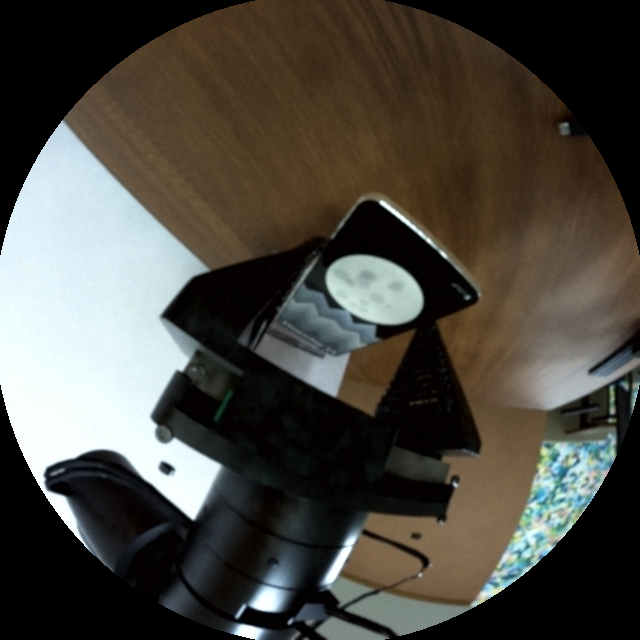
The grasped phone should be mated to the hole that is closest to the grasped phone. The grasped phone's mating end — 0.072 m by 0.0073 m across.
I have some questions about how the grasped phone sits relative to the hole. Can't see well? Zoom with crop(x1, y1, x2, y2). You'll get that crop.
crop(210, 150, 480, 420)
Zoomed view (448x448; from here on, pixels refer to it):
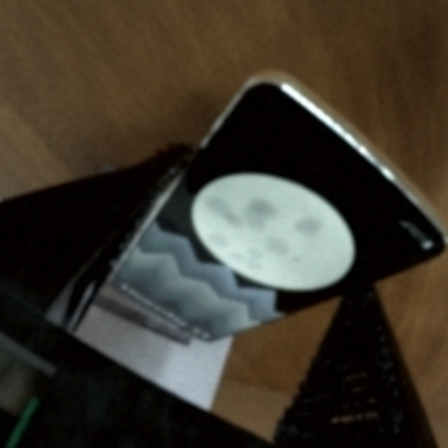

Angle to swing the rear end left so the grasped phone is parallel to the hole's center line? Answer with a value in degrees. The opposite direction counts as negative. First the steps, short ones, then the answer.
Leading end at [159, 310]
50 mm back along its center line: [193, 288]
If it were straight, that would be at [190, 291]
The difference has a component of 3.0 px right
At about 1.94 px/mm, that's 3.0 / 1.94 = 1.5 mm
Its rear end leans asin(1.5 / 50) = 2° that way, so its leading end points left
Answer: 2

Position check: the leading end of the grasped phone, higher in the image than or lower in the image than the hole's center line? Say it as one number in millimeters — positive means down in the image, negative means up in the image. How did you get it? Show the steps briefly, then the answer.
Leading end at [159, 310], hole at [143, 320]
Gap along the axis ≈ 31.4 mm
Pushed straight in, it lands at [146, 319]
Its miss has a component of 1.7 px up in the image
Scale that way ≈ 1.45 px/mm
Offset = 1.7 / 1.45 = 1.2 mm
Answer: -1.2

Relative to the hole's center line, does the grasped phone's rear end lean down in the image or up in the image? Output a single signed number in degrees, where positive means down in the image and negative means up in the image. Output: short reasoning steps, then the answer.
Leading end at [159, 310]
50 mm back along its center line: [193, 288]
If it were straight, that would be at [190, 291]
The difference has a component of 3.6 px up in the image
At about 2.01 px/mm, that's 3.6 / 2.01 = 1.8 mm
Its rear end leans asin(1.8 / 50) = 2° that way, so its leading end points down in the image
Answer: -2

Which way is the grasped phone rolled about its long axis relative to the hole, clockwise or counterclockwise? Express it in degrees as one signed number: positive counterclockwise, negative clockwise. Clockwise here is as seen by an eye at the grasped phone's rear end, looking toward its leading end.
-6

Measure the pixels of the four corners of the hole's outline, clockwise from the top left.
[96, 292], [192, 336], [188, 347], [91, 304]

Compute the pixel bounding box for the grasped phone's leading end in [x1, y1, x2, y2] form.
[110, 277, 206, 342]

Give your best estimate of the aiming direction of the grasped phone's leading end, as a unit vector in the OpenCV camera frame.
[-0.37, 0.29, 0.88]
